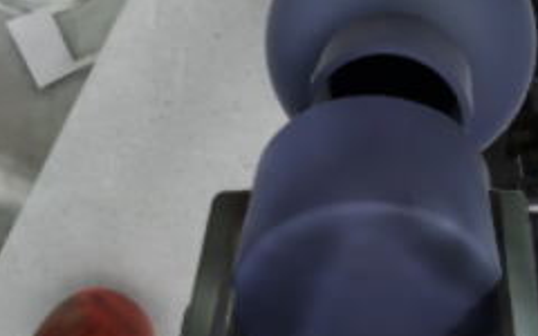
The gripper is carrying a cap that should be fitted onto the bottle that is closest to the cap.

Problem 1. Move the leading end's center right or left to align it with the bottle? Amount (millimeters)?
0 mm
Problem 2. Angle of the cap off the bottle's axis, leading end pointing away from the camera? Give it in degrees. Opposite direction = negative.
-11
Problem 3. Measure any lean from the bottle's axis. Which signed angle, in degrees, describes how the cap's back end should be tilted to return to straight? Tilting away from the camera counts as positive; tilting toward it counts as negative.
-11°
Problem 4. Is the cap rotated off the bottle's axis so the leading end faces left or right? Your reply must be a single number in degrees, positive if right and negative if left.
-6
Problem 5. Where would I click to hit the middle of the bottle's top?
[386, 124]
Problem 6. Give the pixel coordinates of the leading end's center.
[373, 187]
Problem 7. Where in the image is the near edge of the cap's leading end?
[393, 93]
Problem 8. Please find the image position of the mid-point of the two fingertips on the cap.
[372, 215]
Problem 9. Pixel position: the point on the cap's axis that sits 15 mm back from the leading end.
[370, 248]
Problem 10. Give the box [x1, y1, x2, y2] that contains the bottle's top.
[300, 45, 472, 199]
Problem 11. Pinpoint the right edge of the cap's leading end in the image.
[486, 199]
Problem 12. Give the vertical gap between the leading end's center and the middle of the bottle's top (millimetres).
25 mm
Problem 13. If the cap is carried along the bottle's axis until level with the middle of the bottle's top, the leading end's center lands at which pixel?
[385, 125]
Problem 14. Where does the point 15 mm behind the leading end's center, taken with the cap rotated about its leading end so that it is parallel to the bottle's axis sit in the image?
[364, 234]
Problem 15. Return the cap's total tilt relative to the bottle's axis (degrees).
12 degrees
